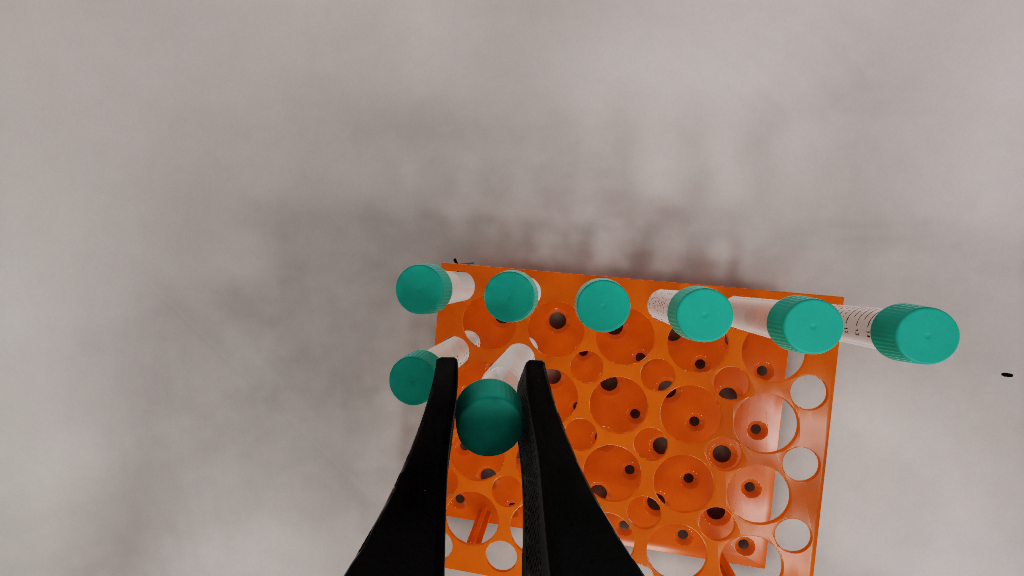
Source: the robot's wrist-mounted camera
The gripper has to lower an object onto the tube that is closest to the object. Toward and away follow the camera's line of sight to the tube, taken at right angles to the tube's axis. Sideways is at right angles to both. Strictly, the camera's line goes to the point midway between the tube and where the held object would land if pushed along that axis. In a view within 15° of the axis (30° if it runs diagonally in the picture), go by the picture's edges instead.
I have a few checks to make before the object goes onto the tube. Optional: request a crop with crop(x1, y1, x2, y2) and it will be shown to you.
crop(420, 330, 550, 460)
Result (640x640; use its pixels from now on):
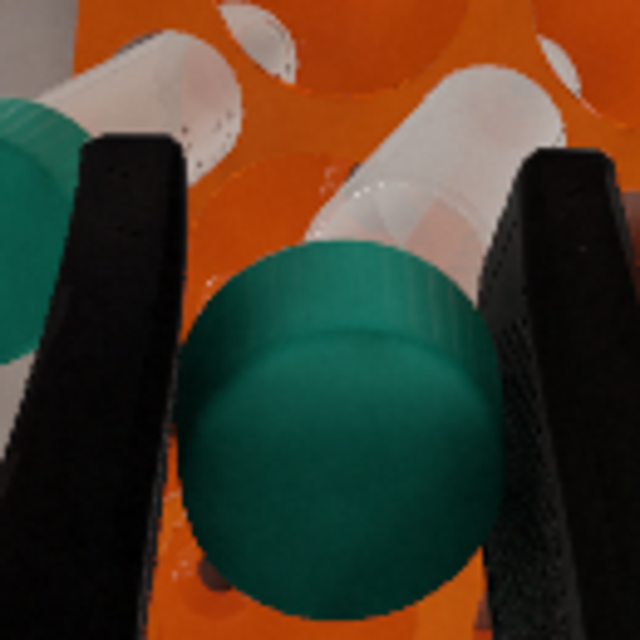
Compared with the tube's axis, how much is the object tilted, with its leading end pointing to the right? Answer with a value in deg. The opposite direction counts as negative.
-17
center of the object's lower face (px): (337, 389)
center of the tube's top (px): (400, 277)
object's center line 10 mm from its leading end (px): (344, 468)
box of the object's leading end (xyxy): [172, 236, 498, 537]
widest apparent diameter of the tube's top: 210 px
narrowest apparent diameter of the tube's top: 200 px
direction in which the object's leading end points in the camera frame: [-0.10, -0.19, 0.98]
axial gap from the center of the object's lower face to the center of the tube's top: 28.4 mm
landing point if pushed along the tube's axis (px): (403, 279)
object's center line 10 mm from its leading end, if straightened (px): (306, 440)
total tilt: 17 degrees
